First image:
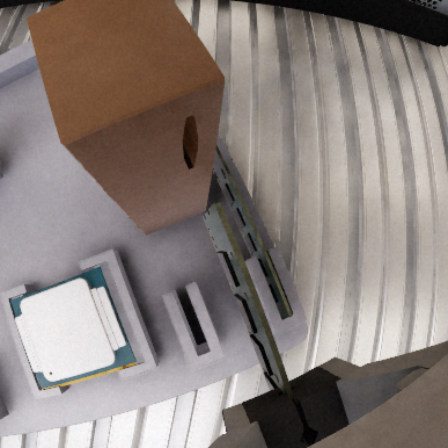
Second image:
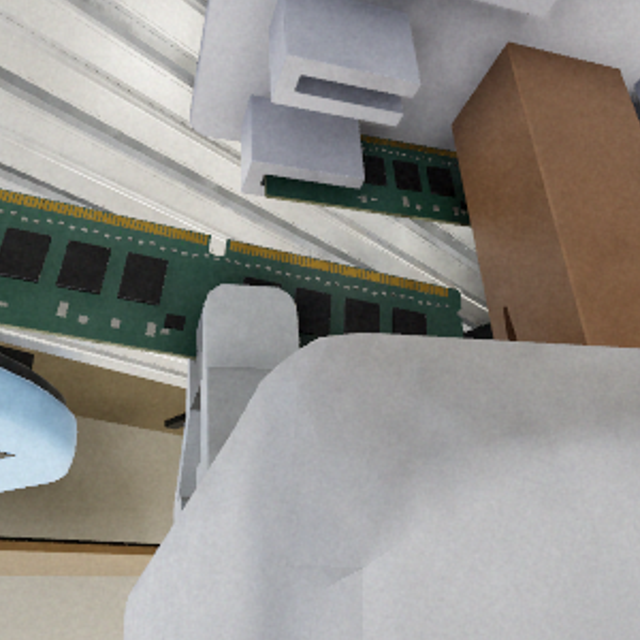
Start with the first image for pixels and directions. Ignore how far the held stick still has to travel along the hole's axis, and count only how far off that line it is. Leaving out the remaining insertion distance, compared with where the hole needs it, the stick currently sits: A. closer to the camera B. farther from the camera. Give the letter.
B
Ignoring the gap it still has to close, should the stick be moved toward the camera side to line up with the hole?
Yes
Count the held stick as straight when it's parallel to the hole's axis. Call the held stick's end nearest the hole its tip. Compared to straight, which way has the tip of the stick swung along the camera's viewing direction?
Toward the camera
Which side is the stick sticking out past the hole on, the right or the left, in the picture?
left
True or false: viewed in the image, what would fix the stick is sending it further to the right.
True
